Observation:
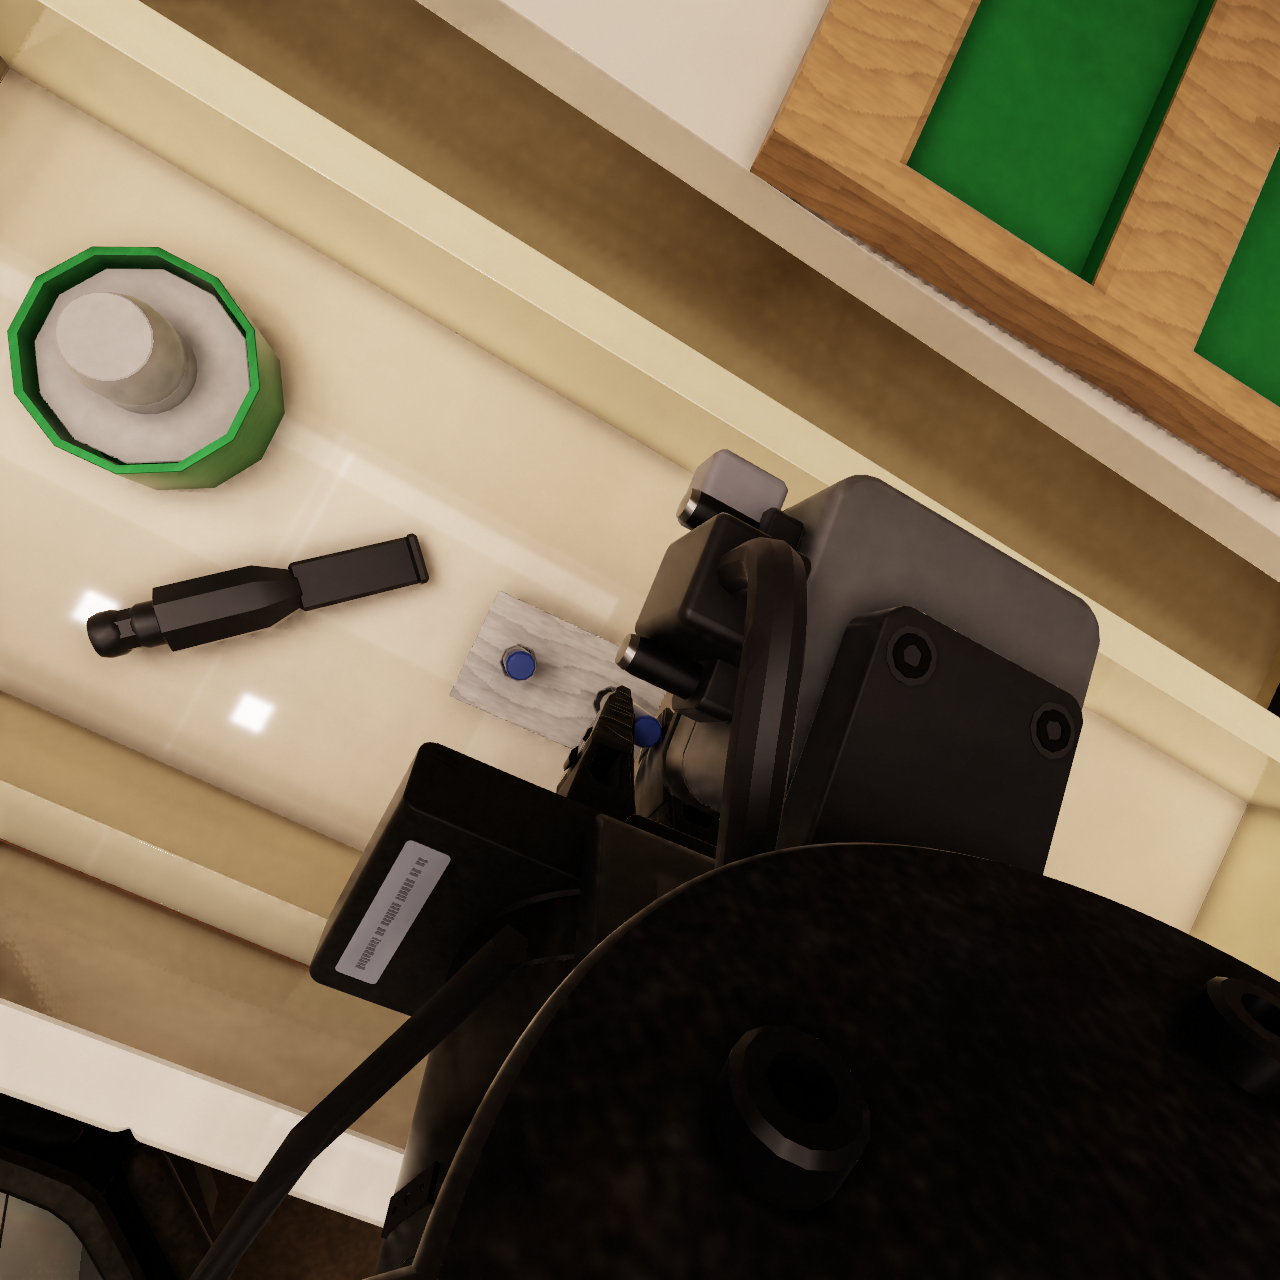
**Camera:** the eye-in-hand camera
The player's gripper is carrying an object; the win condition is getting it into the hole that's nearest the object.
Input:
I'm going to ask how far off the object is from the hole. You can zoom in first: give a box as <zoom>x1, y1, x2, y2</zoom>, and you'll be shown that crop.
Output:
<zoom>560, 640, 660, 740</zoom>
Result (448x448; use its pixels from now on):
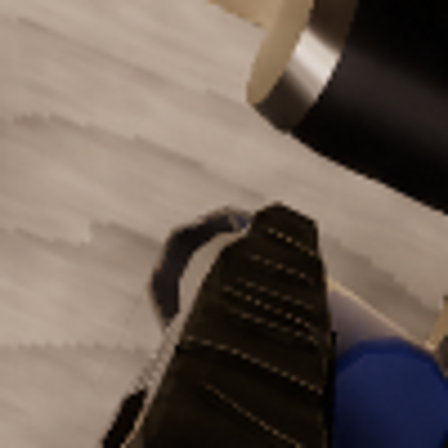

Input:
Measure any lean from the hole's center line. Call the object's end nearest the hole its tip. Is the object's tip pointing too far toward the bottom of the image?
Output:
No

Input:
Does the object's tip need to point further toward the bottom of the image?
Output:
Yes

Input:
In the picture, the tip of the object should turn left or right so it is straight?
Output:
right
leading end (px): (240, 292)
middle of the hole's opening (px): (227, 288)
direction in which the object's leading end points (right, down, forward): [-0.23, -0.08, 0.97]
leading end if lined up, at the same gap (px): (233, 292)
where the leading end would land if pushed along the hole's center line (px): (233, 288)
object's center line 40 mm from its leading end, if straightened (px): (347, 366)
